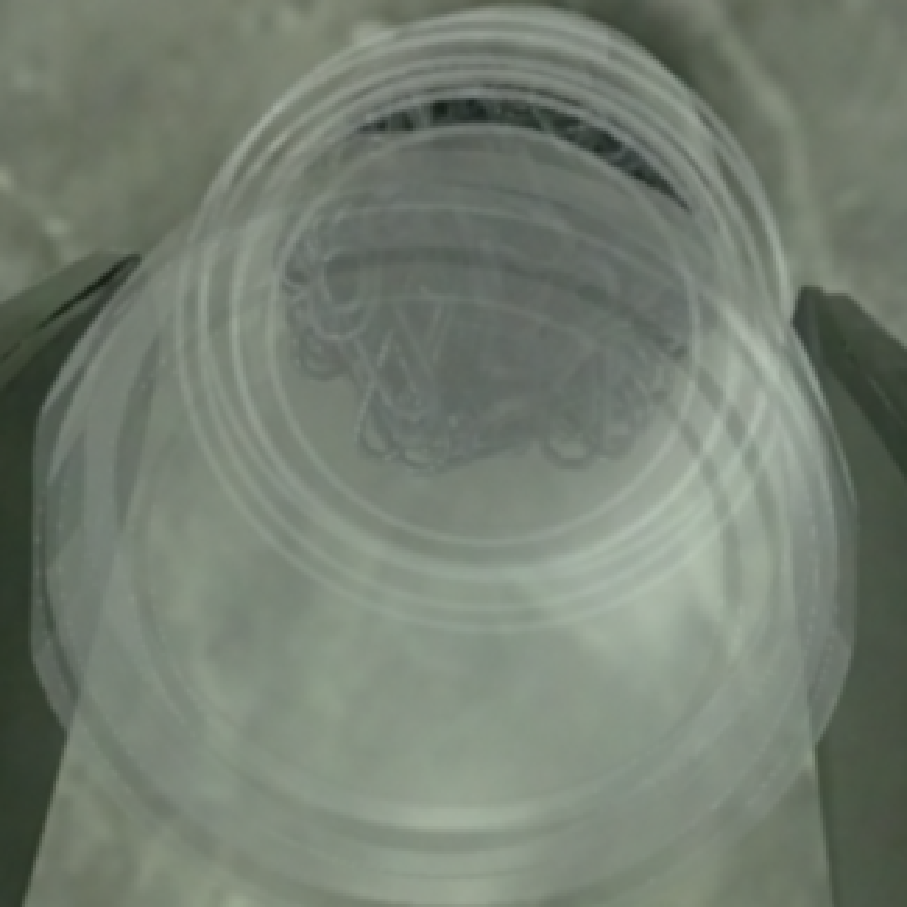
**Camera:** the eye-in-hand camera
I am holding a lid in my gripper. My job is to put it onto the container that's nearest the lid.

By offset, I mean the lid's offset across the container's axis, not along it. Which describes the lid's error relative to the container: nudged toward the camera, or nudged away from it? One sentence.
It's nudged away from the camera.
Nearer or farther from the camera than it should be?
farther
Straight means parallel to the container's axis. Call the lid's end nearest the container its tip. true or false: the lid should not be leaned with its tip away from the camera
false
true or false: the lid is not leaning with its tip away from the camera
true
